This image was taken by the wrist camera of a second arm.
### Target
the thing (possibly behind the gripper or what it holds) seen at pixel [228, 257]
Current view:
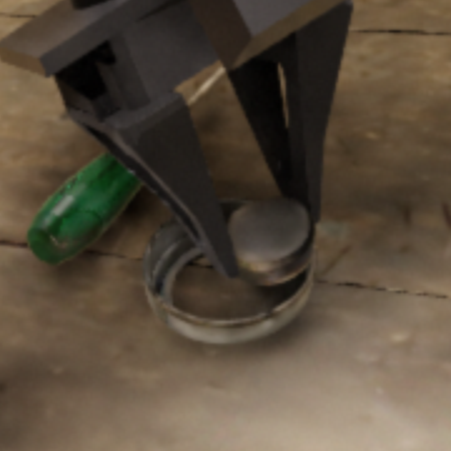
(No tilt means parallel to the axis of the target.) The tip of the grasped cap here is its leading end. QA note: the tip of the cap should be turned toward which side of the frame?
Left
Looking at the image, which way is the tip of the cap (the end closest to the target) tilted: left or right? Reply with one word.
right
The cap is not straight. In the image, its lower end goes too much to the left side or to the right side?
right
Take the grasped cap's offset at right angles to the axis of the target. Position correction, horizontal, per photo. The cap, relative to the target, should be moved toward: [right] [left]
Left
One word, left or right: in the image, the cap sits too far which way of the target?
right
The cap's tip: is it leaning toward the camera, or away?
away
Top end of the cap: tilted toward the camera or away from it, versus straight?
Toward
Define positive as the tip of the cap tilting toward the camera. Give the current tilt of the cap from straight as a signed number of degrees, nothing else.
-6
